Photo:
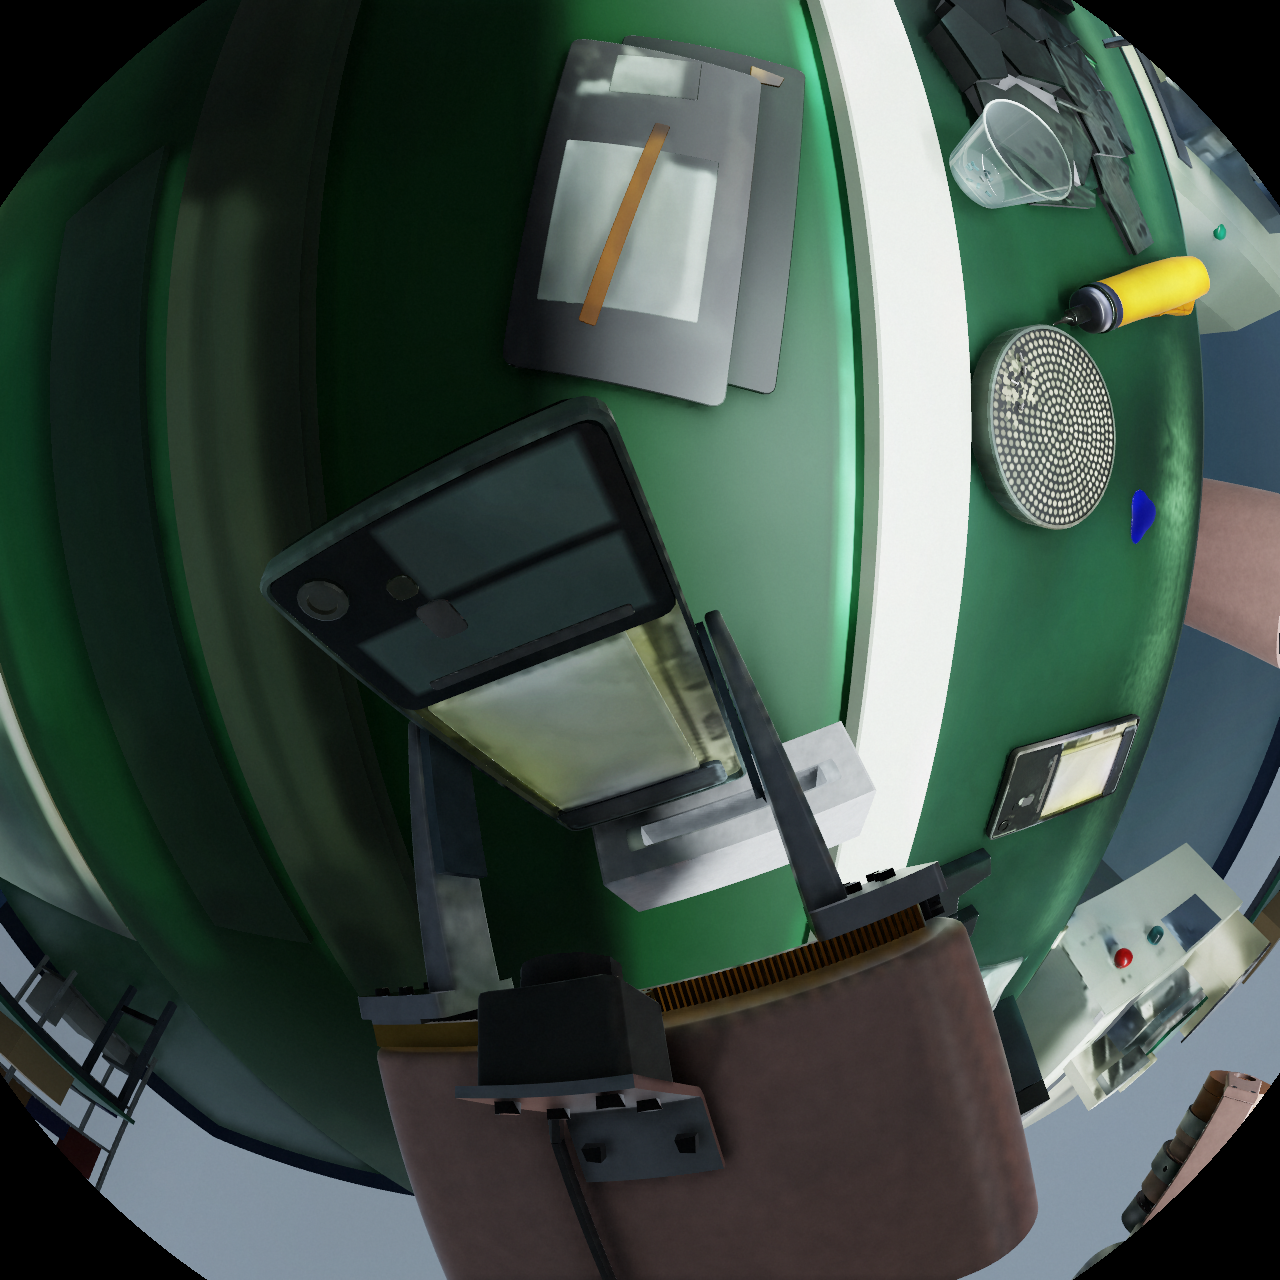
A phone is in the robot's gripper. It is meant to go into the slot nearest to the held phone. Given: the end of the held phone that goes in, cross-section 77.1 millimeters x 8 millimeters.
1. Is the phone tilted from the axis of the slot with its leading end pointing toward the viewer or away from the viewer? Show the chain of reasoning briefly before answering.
Leading end at (656, 798)
50 mm back along its center line: (615, 752)
If it were straight, that would be at (624, 740)
The difference has a component of 7.2 px toward the viewer
At about 2.56 px/mm, that's 7.2 / 2.56 = 2.8 mm
Its rear end leans asin(2.8 / 50) = 3° that way, so its leading end points away from the viewer
=> away

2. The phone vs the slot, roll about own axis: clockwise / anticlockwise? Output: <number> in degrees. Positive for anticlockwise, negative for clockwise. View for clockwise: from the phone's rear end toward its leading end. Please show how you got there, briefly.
Across its leading end, its midline runs from (574, 823) to (742, 768)
Matched to the slot, that would run from (574, 825) to (742, 766)
So it's rolled about 1° clockwise
=> -1

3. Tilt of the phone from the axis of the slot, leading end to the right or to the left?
right

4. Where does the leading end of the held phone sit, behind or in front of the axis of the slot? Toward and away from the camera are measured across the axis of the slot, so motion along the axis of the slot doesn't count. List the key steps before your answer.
Leading end at (656, 798), slot at (734, 806)
Gap along the axis ≈ 3.8 mm
Pushed straight in, it lands at (658, 801)
Its miss has a component of 33.0 px away from the viewer
Scale that way ≈ 2.22 px/mm
Offset = 33.0 / 2.22 = 14.9 mm
=> behind

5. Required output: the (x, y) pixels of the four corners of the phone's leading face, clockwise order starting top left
(572, 815), (739, 760), (745, 777), (575, 832)

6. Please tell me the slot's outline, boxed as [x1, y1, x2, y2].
[639, 764, 827, 846]

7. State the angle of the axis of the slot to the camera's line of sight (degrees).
22
